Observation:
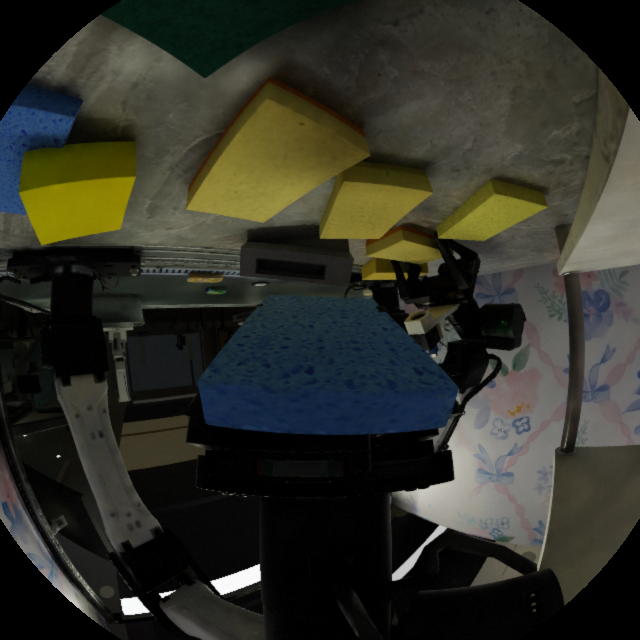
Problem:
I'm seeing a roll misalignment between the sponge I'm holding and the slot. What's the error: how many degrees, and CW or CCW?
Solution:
5° CCW

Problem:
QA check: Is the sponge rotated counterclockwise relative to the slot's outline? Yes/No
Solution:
Yes

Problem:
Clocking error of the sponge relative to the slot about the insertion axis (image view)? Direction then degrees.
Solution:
CCW 5 deg

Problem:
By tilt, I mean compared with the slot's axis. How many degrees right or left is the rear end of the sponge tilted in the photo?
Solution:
2° left.

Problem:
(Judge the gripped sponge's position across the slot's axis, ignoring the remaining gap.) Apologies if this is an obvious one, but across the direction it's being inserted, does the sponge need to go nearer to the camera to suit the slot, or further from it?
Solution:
further

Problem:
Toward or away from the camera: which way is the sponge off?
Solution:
Toward the camera

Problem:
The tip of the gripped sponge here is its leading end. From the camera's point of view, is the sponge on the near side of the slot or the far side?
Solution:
The near side.

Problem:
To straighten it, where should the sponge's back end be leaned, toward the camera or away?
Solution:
It should be leaned away from the camera.

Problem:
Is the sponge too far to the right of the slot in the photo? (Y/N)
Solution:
Y

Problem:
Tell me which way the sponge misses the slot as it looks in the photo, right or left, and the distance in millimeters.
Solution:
Right, 27.5 millimeters

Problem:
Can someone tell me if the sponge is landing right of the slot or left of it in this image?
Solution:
It's landing right of it.
